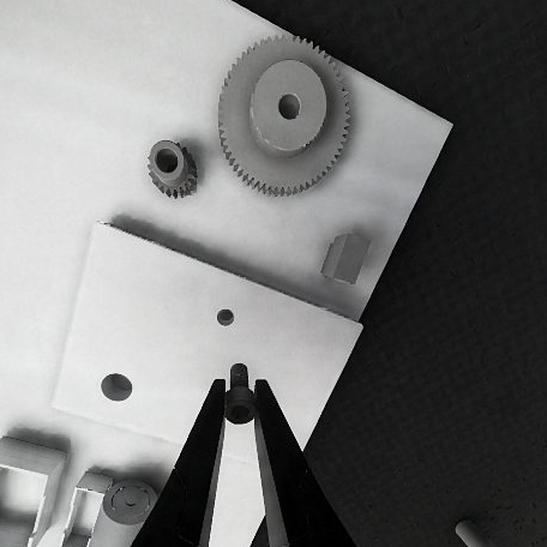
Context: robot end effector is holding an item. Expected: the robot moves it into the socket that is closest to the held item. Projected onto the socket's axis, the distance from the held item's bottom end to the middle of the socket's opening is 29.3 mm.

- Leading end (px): [238, 369]
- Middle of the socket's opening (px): [225, 317]
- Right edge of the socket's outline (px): [234, 317]
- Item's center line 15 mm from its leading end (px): [239, 390]
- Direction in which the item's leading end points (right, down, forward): [-0.05, -0.47, 0.88]
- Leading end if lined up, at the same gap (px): [225, 329]
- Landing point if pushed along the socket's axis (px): [236, 350]
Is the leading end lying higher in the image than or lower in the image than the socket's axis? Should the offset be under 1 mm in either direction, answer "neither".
Lower
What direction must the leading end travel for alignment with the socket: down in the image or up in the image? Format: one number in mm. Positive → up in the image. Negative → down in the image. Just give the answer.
18.8
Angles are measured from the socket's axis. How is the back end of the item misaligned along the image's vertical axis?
Tilted down
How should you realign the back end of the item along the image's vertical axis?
Tilt it up
